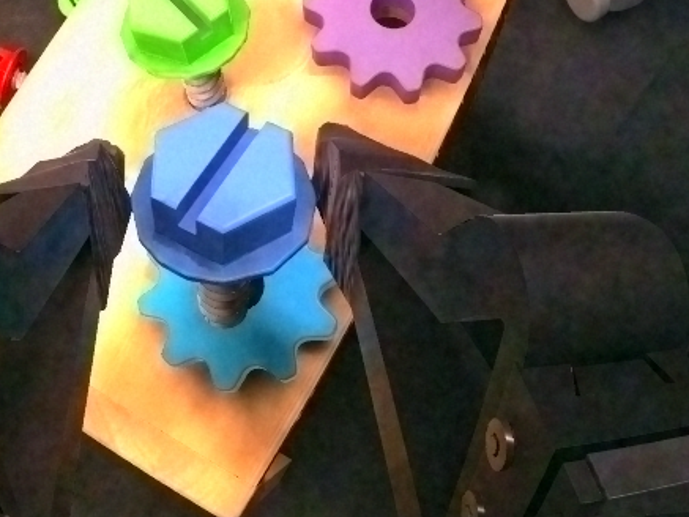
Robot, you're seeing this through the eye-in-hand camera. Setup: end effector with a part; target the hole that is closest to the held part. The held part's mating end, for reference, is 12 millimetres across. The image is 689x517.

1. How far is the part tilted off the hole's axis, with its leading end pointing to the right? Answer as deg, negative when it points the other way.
-9.2
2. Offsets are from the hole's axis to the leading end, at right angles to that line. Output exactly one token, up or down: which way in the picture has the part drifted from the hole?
down
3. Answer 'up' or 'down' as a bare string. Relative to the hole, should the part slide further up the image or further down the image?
up
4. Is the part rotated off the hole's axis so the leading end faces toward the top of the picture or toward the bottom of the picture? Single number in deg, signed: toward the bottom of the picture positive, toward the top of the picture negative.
15.2
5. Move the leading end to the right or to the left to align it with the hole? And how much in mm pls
Right, 1.8 mm
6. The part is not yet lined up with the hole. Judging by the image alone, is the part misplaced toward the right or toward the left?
Toward the left
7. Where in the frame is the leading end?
[224, 309]
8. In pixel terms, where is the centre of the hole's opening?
[238, 286]
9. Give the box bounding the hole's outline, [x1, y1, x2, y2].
[213, 261, 264, 311]
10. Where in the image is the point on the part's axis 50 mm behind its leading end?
[226, 193]
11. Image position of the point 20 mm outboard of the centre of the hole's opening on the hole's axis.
[226, 270]
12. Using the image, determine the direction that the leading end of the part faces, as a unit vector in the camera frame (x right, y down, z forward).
[0.03, 0.55, 0.83]
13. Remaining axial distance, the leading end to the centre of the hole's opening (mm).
Unclear from nearly end-on: roughly 0 to 14 mm. A side view would settle it.
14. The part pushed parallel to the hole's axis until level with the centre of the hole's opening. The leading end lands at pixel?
[231, 315]
